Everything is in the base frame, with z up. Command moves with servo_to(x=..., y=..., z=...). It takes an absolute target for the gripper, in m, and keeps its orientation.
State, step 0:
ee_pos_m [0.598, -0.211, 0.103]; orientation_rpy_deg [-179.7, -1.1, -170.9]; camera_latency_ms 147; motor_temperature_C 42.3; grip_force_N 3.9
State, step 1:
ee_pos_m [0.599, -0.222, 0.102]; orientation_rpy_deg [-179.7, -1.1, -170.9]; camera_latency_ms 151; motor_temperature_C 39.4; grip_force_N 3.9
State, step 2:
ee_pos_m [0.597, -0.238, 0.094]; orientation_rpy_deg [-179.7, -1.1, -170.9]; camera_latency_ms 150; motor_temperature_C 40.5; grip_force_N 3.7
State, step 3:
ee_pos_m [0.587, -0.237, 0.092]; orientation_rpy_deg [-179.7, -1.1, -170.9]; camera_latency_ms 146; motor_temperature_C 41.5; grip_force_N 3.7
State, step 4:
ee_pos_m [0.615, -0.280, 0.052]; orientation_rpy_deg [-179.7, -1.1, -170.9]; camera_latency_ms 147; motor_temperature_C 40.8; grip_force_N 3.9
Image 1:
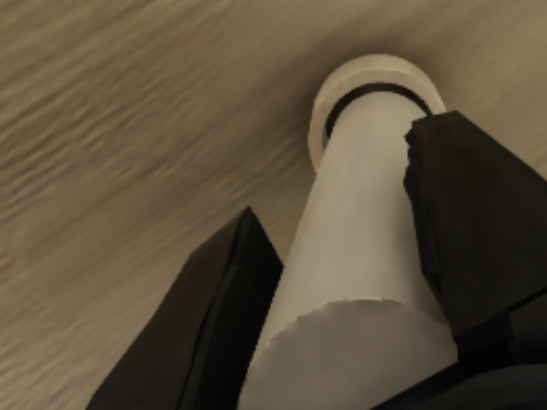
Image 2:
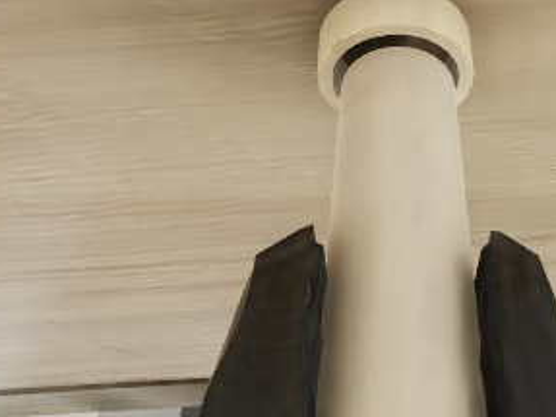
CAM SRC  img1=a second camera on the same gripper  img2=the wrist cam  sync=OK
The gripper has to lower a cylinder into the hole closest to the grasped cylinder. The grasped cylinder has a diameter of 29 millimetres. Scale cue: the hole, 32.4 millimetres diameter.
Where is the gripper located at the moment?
[0.615, -0.280, 0.052]

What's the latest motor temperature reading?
40.8 C

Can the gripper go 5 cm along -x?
servo_to(x=0.565, y=-0.280, z=0.052)

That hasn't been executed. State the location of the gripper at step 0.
[0.598, -0.211, 0.103]
